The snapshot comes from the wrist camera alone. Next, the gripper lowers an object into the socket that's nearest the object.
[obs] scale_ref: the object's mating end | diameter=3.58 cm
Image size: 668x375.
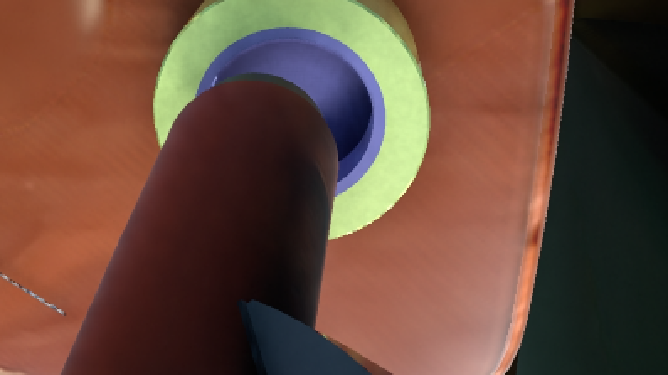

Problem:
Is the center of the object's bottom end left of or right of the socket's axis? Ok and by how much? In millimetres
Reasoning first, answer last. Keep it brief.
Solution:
Leading end at [257, 140], socket at [287, 119]
Gap along the axis ≈ 11.7 mm
Pushed straight in, it lands at [262, 121]
Its miss has a component of 23.5 px left
Scale that way ≈ 4.28 px/mm
Offset = 23.5 / 4.28 = 5.5 mm
=> 5.5 mm left
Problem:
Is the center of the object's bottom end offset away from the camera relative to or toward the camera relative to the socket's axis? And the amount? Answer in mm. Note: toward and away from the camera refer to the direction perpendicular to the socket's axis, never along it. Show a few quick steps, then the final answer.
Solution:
Leading end at [257, 140], socket at [287, 119]
Gap along the axis ≈ 11.7 mm
Pushed straight in, it lands at [262, 121]
Its miss has a component of 9.1 px away from the camera
Scale that way ≈ 3.97 px/mm
Offset = 9.1 / 3.97 = 2.3 mm
=> 2.3 mm away
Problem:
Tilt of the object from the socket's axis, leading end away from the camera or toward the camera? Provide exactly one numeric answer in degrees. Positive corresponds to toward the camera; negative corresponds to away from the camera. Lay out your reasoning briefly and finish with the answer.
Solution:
Leading end at [257, 140]
50 mm back along its center line: [222, 250]
If it were straight, that would be at [223, 257]
The difference has a component of 6.2 px toward the camera
At about 5.38 px/mm, that's 6.2 / 5.38 = 1.2 mm
Its tail end leans asin(1.2 / 50) = 1° that way, so its leading end points away from the camera
=> -1
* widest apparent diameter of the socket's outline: 169 px
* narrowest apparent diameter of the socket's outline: 156 px
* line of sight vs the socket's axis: 21 degrees
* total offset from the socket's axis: 5.9 mm
